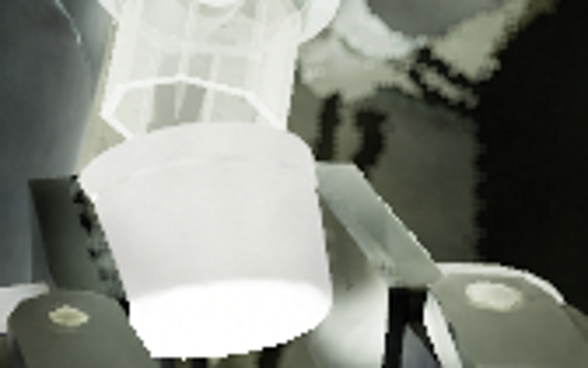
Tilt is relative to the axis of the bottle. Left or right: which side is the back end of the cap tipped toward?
Right

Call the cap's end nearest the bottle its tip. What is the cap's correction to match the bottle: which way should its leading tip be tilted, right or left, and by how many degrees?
Right, 15 degrees

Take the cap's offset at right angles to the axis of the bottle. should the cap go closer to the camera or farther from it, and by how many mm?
farther from the camera, 2.6 mm

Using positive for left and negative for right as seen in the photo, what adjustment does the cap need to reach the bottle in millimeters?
+1.4 mm
